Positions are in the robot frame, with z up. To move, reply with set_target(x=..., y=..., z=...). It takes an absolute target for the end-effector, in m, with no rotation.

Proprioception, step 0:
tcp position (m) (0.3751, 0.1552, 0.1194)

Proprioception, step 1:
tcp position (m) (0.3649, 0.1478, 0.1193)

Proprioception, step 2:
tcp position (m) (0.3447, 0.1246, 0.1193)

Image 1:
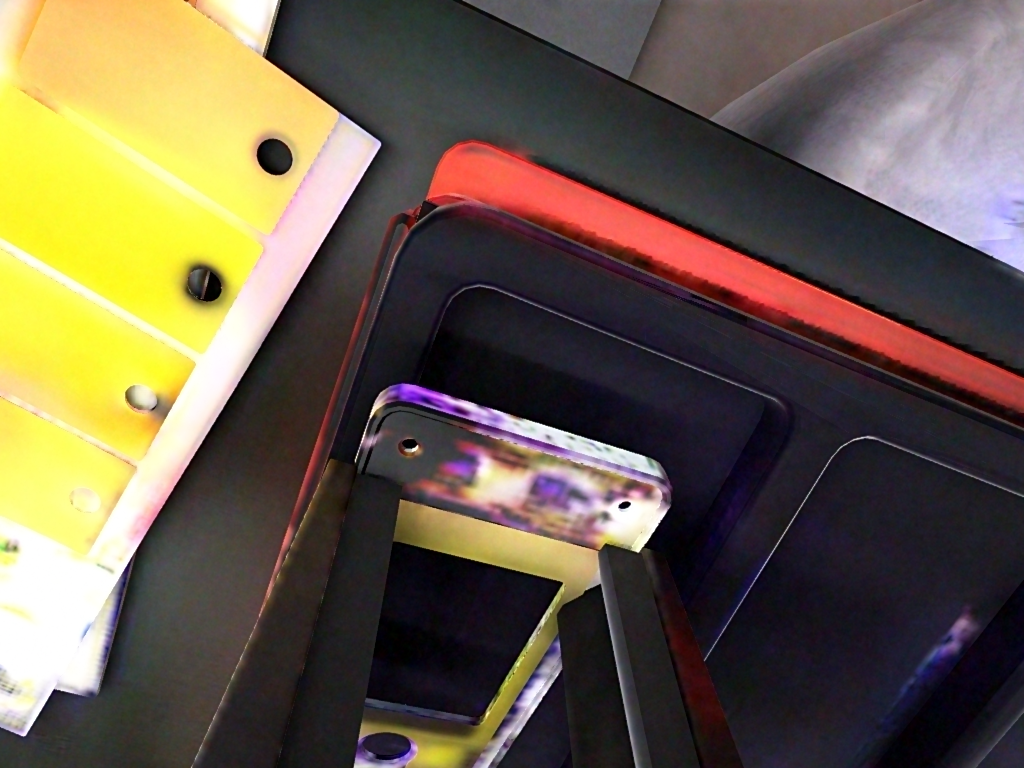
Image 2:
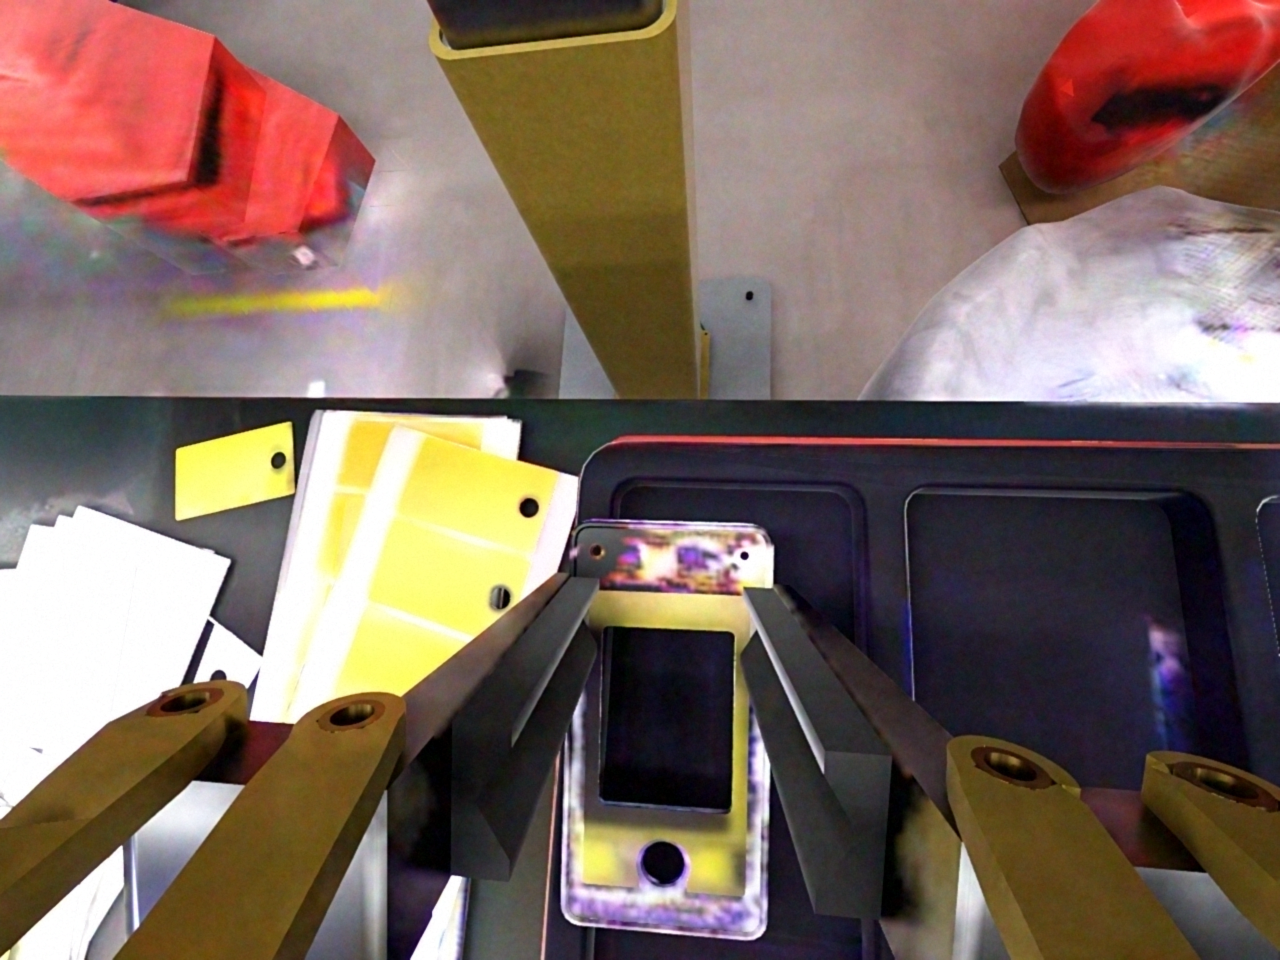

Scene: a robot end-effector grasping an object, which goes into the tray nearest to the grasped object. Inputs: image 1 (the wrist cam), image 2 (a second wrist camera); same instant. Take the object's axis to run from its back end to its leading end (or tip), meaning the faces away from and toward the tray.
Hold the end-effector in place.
set_target(x=0.3447, y=0.1246, z=0.1193)
